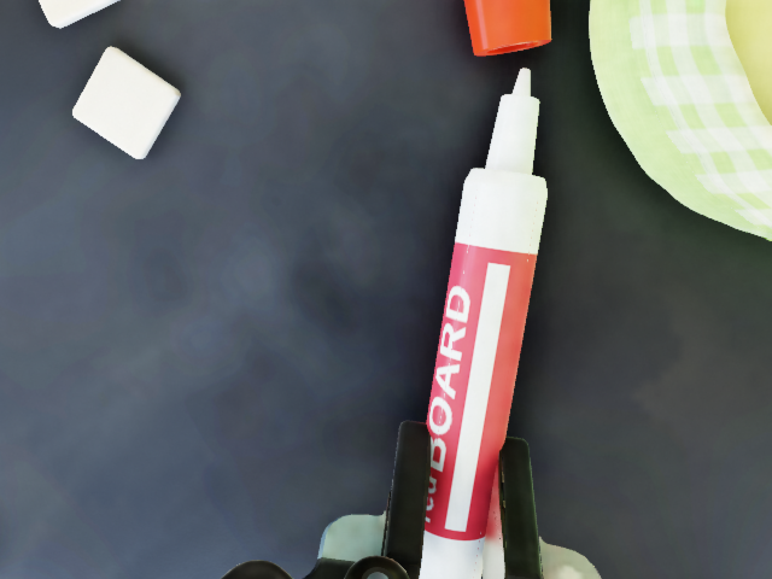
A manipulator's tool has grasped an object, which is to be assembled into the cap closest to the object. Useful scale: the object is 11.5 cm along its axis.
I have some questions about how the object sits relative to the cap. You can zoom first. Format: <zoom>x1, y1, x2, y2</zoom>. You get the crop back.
<zoom>430, 0, 660, 230</zoom>
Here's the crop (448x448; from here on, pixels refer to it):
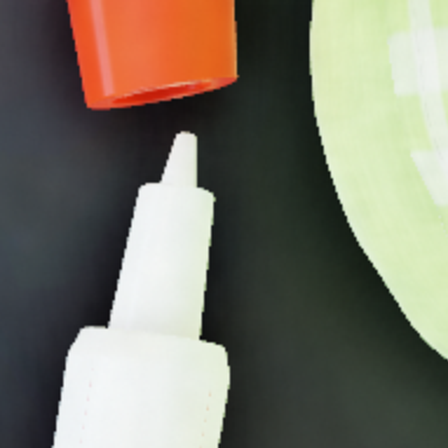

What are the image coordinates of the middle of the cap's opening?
[161, 93]

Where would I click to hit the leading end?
[186, 133]

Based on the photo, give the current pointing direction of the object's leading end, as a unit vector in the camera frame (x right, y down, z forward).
[0.14, -0.98, -0.12]

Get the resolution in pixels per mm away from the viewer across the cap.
1.0

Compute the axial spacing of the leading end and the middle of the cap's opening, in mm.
4.6 mm

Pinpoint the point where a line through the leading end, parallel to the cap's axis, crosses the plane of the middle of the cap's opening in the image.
[181, 90]

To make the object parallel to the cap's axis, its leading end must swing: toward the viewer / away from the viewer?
Toward

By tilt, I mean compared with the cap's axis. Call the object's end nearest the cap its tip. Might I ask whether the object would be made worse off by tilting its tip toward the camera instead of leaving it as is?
No
